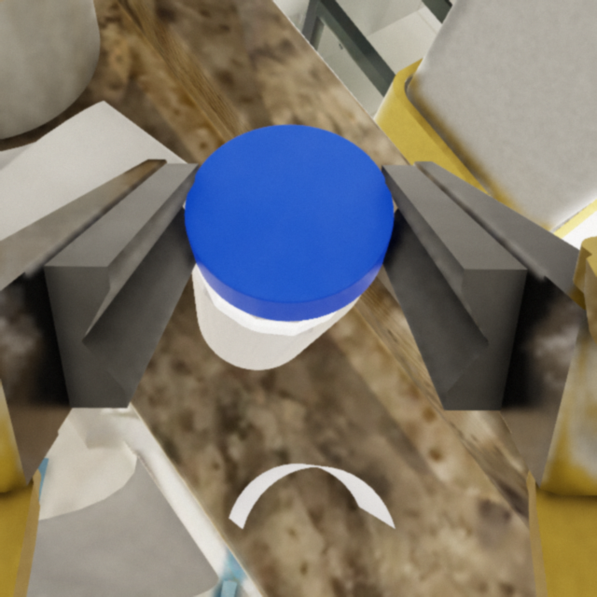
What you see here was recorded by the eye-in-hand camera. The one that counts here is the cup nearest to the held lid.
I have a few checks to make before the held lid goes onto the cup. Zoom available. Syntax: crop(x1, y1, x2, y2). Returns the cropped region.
crop(160, 100, 460, 400)
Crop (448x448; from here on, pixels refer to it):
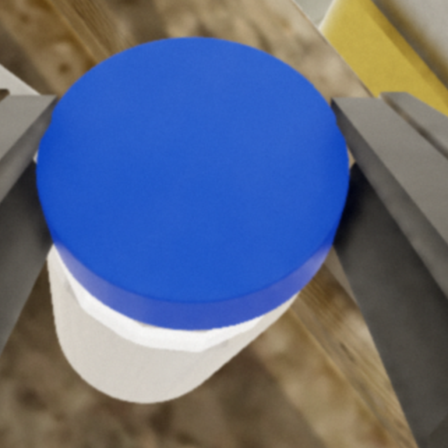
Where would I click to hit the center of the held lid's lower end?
(193, 194)
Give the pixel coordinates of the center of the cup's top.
(181, 223)
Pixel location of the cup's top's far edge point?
(220, 125)
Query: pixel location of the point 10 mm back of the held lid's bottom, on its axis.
(193, 159)
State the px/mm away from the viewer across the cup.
5.6
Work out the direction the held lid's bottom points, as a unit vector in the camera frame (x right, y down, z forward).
[-0.01, 0.40, 0.92]
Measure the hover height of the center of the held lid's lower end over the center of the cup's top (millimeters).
5.8
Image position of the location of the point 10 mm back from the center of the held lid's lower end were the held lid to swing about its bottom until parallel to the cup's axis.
(205, 165)
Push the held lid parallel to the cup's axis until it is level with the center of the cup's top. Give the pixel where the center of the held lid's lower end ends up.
(187, 209)
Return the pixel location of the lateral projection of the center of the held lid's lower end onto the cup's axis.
(186, 209)
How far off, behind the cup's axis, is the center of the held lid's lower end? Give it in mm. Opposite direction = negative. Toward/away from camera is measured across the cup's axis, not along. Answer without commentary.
+2.8
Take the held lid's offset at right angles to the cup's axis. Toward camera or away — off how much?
2.8 mm away from the camera.
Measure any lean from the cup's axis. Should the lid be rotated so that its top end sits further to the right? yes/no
yes
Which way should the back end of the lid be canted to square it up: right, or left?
It should be canted right.
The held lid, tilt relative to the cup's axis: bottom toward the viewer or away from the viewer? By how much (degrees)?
2° toward
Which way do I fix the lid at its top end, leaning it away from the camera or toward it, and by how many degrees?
Toward the camera, 2°
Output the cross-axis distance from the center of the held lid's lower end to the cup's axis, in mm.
2.8
